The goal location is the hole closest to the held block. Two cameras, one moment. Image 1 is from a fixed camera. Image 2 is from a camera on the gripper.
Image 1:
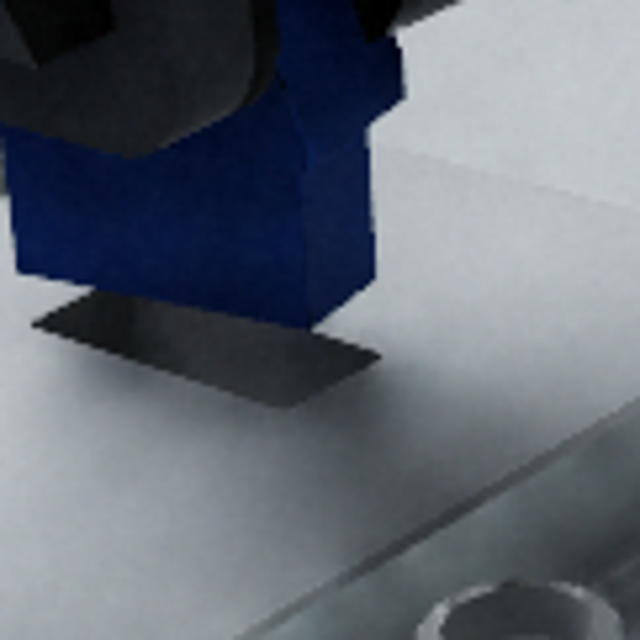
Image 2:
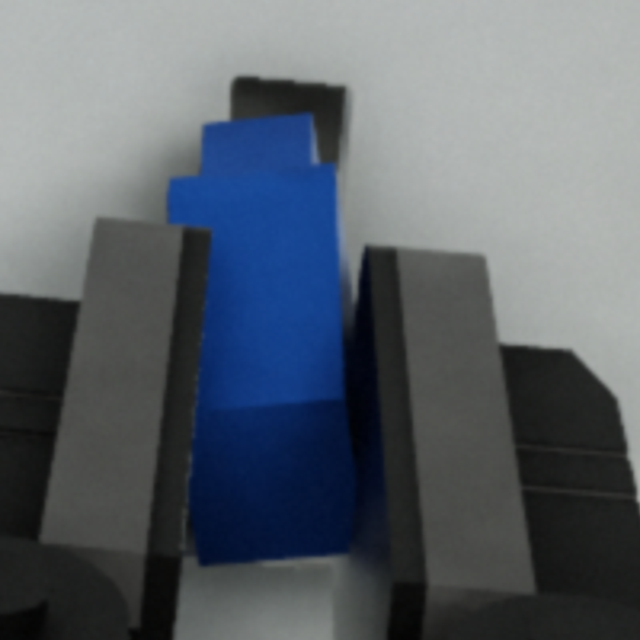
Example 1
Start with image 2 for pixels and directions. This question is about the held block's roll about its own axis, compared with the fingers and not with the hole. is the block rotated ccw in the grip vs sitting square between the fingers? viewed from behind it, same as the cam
yes

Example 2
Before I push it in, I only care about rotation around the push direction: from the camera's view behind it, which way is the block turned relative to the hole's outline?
Counterclockwise

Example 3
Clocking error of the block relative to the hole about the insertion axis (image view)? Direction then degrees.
CCW 10 deg

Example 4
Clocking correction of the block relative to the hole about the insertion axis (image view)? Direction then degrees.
CW 10 deg

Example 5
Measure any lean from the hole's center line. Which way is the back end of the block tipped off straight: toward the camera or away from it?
The back end is tipped away from the camera.
